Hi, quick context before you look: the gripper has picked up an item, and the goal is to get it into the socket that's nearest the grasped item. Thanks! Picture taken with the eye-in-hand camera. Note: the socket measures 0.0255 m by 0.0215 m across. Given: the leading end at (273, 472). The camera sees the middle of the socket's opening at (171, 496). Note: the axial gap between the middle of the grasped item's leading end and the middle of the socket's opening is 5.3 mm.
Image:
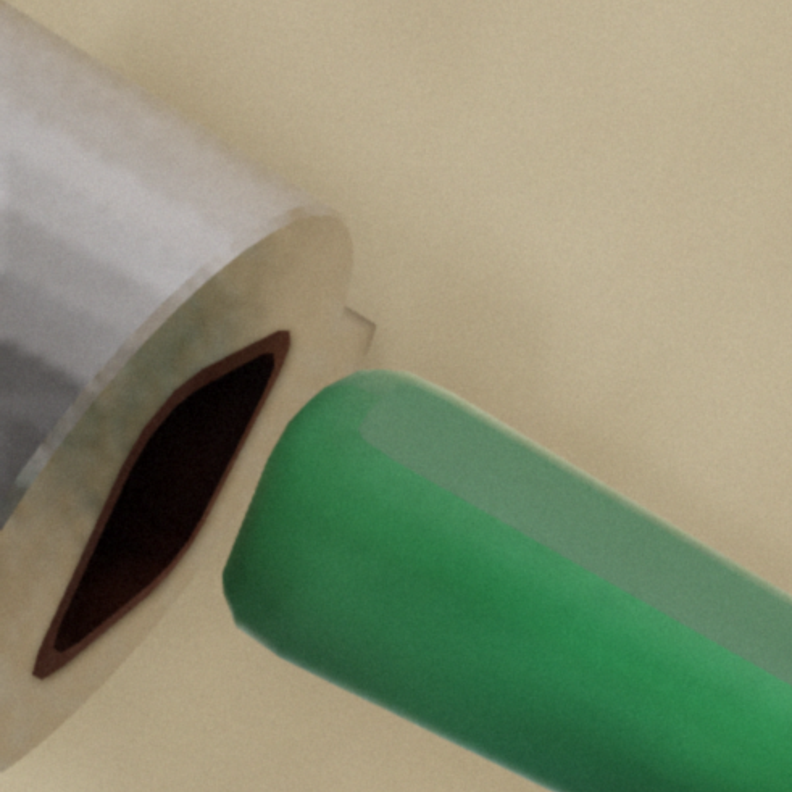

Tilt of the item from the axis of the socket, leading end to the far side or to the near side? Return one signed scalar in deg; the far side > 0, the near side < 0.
1
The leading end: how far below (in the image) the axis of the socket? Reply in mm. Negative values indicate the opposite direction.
-6
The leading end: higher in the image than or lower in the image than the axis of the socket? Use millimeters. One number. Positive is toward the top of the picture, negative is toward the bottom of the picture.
6
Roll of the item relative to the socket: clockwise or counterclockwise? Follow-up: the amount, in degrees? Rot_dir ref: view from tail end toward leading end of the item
Counterclockwise, 14°
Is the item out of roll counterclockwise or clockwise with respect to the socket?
Counterclockwise
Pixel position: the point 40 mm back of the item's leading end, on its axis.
(679, 692)
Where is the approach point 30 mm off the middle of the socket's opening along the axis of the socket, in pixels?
(503, 667)
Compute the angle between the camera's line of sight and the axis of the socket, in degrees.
77°
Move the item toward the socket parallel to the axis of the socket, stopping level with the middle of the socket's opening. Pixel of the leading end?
(211, 438)
